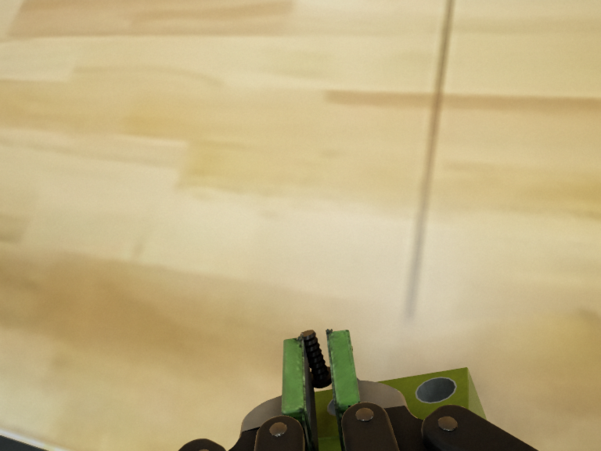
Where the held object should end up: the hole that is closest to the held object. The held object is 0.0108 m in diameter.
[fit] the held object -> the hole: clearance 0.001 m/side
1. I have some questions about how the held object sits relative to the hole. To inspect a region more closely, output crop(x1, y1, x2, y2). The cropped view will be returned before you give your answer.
crop(270, 281, 440, 451)
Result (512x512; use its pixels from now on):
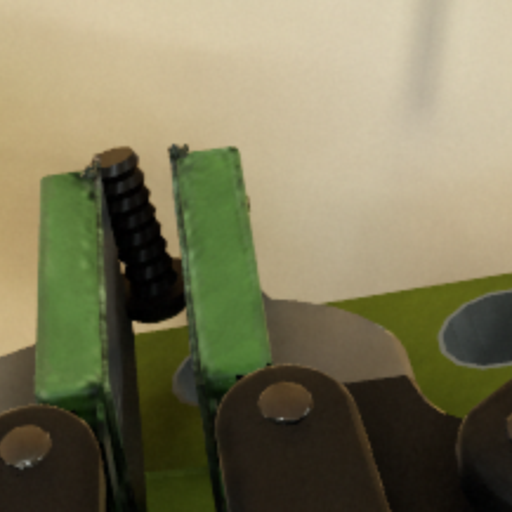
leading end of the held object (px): (162,309)
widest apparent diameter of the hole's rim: 107 px
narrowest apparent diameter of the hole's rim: 58 px
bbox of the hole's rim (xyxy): [176, 333, 275, 403]
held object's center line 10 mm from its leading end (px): (136,231)
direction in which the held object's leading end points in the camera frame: [0.31, 0.94, 0.14]
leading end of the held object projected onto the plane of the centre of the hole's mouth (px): (198,394)
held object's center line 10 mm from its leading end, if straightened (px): (130,234)
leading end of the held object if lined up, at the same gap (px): (190,284)
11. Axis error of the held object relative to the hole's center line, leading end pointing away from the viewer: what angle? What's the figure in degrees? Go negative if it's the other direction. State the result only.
0
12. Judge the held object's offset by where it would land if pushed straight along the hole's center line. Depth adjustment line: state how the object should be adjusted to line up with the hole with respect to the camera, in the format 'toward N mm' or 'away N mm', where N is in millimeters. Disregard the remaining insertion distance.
away 2.7 mm
